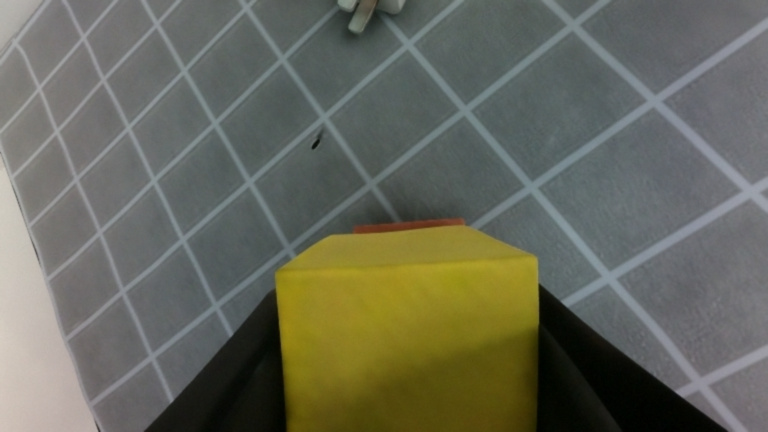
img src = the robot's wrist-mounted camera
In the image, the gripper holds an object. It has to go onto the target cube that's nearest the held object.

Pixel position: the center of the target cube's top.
(403, 285)

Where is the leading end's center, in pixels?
(399, 297)

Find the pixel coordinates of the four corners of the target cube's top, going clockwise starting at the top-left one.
(340, 226), (464, 216), (476, 353), (346, 348)

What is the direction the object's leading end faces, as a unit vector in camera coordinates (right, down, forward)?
[0.04, -0.06, 1.00]

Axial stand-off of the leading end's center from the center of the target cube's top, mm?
Unclear when looking along the axis: roughly 0 to 11 mm. A side view would help.

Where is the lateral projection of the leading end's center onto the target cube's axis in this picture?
(397, 289)

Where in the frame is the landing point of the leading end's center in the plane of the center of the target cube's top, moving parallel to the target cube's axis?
(405, 292)

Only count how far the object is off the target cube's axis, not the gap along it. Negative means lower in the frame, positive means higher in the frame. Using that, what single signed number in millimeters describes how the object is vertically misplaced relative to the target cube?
-2.1 mm

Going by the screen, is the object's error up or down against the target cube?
The error is down on the screen.

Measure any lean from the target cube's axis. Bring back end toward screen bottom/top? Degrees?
Toward screen top, 8°

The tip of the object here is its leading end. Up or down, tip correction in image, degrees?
Down 8°

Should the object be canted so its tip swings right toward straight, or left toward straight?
Right

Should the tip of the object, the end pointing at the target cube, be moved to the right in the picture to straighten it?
Yes

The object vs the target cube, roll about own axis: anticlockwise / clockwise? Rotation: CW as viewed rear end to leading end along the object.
clockwise

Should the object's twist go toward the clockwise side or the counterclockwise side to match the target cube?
counterclockwise
